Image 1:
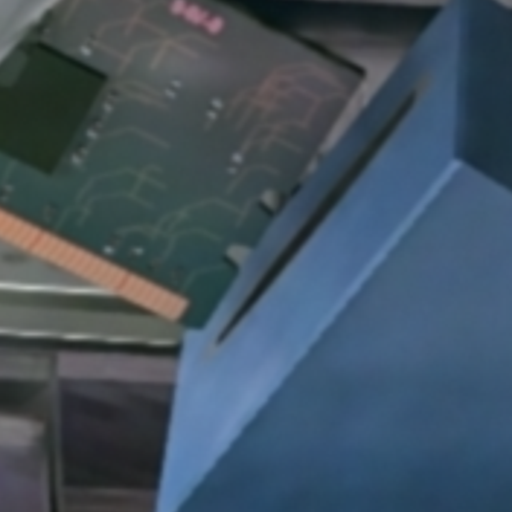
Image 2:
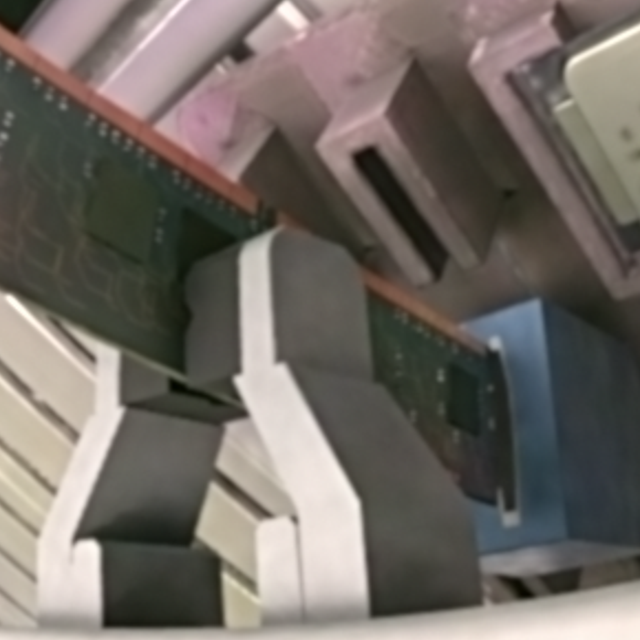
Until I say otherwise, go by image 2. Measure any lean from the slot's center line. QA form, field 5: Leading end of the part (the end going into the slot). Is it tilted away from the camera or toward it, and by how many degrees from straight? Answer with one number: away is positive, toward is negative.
-2.6°
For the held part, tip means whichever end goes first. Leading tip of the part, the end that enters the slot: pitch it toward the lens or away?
Away
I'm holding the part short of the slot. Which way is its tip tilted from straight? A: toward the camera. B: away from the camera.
A
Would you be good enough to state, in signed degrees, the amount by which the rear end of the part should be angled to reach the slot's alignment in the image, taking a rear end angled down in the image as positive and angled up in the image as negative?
+4.5°
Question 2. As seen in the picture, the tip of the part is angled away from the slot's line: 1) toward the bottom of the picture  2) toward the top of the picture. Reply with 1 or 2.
1
